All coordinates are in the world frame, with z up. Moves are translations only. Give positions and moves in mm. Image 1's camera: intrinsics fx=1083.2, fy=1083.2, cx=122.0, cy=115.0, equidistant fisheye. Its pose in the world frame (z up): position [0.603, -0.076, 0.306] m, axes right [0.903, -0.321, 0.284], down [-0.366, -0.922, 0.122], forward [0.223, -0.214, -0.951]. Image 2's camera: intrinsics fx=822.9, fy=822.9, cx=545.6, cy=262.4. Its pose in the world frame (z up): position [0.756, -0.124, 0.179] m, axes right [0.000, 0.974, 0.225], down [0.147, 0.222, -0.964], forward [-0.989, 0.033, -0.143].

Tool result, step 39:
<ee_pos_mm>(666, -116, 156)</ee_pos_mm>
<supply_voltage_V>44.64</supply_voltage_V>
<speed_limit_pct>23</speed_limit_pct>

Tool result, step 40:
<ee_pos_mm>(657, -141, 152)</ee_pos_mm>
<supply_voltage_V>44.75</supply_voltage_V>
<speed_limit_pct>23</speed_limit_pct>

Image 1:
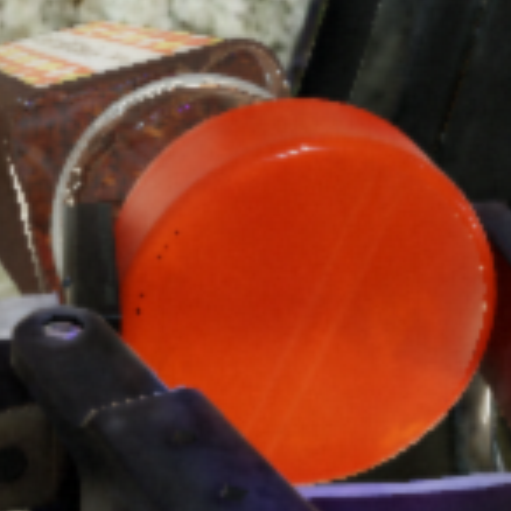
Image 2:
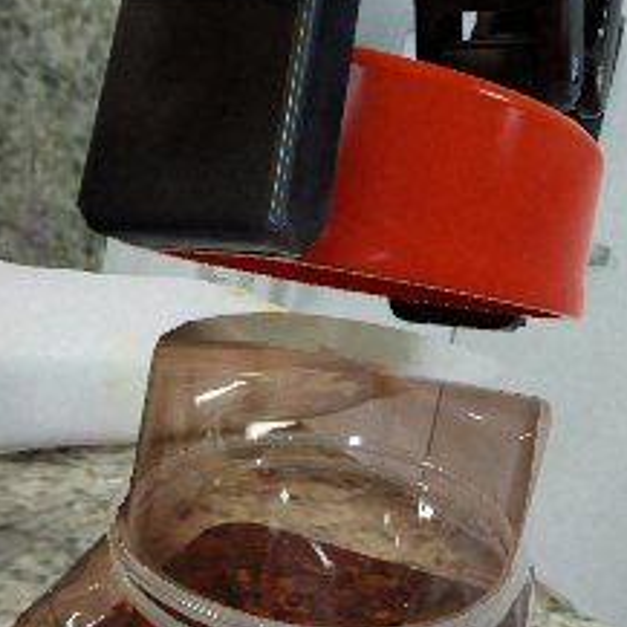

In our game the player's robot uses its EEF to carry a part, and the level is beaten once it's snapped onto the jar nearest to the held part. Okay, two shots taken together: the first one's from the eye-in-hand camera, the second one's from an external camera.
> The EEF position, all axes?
(657, -141, 152)
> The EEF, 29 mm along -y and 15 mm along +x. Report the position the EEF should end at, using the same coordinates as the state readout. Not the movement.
(672, -170, 152)
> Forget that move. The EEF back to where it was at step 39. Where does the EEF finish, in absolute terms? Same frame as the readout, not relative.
(666, -116, 156)
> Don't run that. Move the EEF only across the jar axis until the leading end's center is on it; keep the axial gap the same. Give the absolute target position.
(654, -139, 152)
